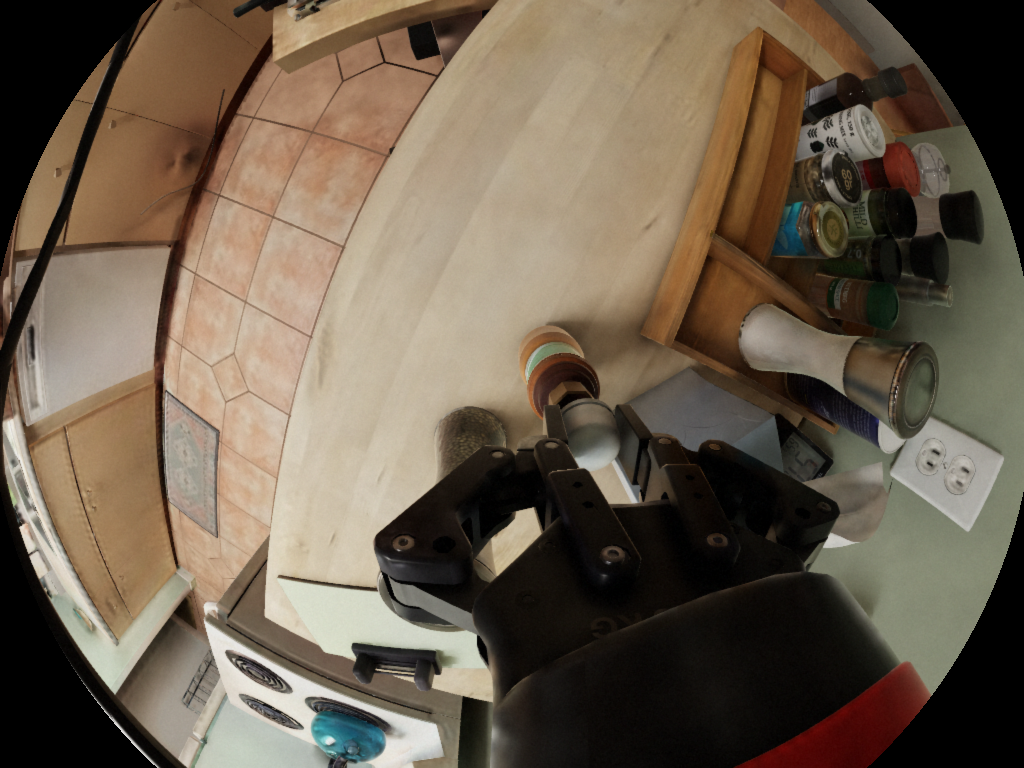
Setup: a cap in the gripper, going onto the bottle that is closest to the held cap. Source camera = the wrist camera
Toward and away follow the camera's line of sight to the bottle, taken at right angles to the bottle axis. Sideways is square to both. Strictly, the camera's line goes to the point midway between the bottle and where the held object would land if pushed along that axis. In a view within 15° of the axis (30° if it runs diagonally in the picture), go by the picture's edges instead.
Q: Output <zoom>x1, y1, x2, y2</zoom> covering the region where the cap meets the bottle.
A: <zoom>530, 360, 650, 480</zoom>
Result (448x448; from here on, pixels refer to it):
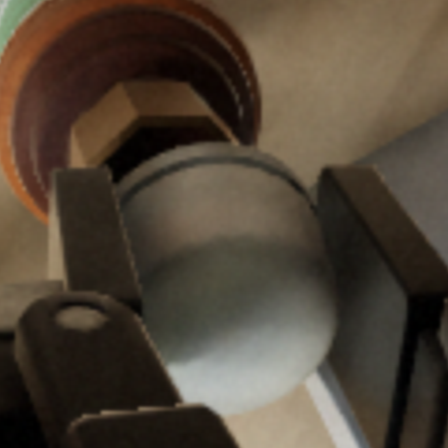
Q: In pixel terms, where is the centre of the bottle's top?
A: (168, 197)
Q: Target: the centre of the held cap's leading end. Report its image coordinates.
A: (203, 241)
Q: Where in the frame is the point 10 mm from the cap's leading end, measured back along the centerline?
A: (216, 287)
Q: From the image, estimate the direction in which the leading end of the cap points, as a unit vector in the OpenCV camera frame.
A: [0.01, -0.47, 0.88]
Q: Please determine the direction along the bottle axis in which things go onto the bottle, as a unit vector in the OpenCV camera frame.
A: [-0.01, -0.28, 0.96]
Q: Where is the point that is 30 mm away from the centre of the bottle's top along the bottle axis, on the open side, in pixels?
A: (214, 291)
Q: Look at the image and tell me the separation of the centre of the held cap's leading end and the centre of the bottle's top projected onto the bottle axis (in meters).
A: 0.0090
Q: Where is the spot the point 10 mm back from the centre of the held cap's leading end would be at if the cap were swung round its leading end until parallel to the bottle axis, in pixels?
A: (219, 273)
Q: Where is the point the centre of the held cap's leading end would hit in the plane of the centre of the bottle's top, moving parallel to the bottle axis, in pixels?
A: (190, 216)
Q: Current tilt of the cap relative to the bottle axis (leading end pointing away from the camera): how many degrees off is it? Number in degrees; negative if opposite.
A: -10
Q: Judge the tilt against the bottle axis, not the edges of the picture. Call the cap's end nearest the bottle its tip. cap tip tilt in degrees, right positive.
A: 7
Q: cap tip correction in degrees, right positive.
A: -7
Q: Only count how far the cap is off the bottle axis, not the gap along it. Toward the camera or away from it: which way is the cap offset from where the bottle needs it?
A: Away
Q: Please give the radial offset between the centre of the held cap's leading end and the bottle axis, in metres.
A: 0.0042
